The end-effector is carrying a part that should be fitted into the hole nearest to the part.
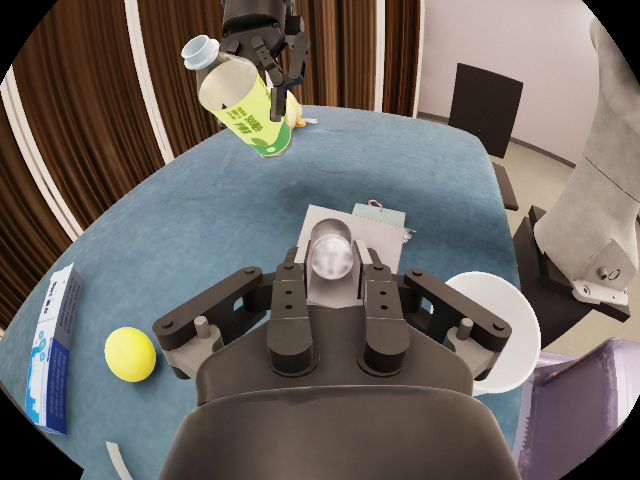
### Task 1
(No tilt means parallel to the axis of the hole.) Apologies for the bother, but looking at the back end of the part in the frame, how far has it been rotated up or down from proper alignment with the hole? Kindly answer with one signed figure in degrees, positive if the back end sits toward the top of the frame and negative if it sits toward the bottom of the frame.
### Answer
-29°
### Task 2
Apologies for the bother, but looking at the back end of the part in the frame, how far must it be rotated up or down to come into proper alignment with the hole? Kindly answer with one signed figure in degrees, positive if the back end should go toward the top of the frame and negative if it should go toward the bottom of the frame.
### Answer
+29°
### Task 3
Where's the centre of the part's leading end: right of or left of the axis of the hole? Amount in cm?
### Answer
right, 0.1 cm
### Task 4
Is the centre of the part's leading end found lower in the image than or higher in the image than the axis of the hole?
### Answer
lower
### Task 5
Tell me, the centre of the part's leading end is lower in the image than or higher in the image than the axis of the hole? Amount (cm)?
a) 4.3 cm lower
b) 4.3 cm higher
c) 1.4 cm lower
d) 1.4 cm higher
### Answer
c
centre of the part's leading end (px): x=331, y=254
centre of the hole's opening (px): x=330, y=237
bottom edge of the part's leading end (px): x=331, y=273
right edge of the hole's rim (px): x=351, y=237
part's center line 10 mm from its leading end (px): x=332, y=259
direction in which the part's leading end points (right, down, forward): [0.03, -0.25, 0.97]
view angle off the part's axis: 18°
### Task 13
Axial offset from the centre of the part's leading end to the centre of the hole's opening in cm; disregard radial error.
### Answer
Can't tell exactly from this far: about 0.7 to 2.5 cm. A closer look would settle it.
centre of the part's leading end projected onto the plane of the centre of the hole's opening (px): x=331, y=257
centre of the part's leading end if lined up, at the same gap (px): x=330, y=233
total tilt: 29°
